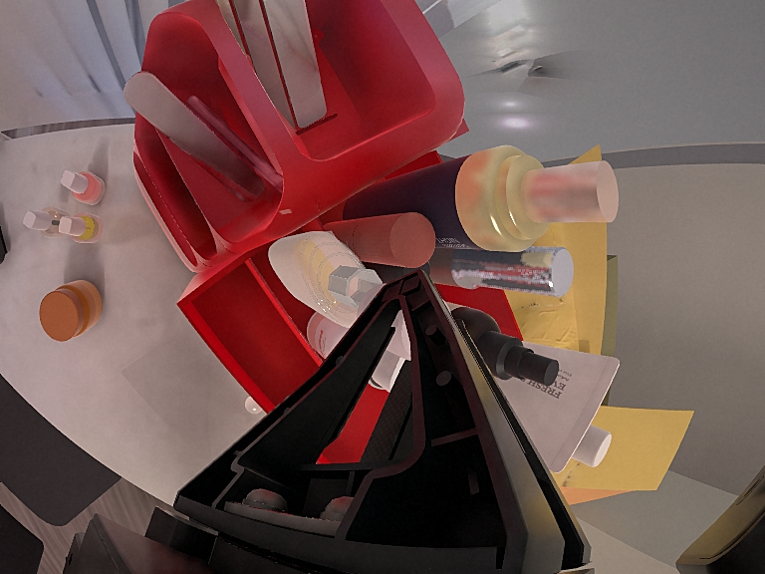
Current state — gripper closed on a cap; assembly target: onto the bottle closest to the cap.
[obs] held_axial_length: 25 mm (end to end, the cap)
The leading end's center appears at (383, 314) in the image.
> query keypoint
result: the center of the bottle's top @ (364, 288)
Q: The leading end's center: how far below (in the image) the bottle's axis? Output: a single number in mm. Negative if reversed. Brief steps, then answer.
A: Leading end at (383, 314), bottle at (364, 288)
Gap along the axis ≈ 18.9 mm
Pushed straight on, it lands at (360, 305)
Its miss has a component of 16.7 px down in the image
Scale that way ≈ 2.56 px/mm
Offset = 16.7 / 2.56 = 6.5 mm
Final answer: 6.5

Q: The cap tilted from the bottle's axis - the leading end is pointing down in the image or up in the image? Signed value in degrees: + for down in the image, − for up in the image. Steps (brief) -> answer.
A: Leading end at (383, 314)
10 mm back along its center line: (401, 319)
If it were straight, that would be at (399, 320)
The difference has a component of 0.8 px up in the image
At about 3.16 px/mm, that's 0.8 / 3.16 = 0.3 mm
Its rear end leans asin(0.3 / 10) = 2° that way, so its leading end points down in the image
Final answer: 2

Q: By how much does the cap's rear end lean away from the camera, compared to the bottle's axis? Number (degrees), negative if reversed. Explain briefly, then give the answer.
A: Leading end at (383, 314)
10 mm back along its center line: (401, 319)
If it were straight, that would be at (399, 320)
The difference has a component of 1.9 px away from the camera
At about 2.61 px/mm, that's 1.9 / 2.61 = 0.7 mm
Its rear end leans asin(0.7 / 10) = 4° that way, so its leading end points towards the camera
Final answer: 4

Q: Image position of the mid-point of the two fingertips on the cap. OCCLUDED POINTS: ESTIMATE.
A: (426, 307)

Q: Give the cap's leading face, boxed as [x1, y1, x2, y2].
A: [356, 283, 408, 343]

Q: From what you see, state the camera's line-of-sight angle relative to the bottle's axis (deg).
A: 27

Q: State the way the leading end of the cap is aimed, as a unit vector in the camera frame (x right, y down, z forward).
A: [-0.55, -0.11, 0.83]

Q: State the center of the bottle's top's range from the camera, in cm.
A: 12.9 cm
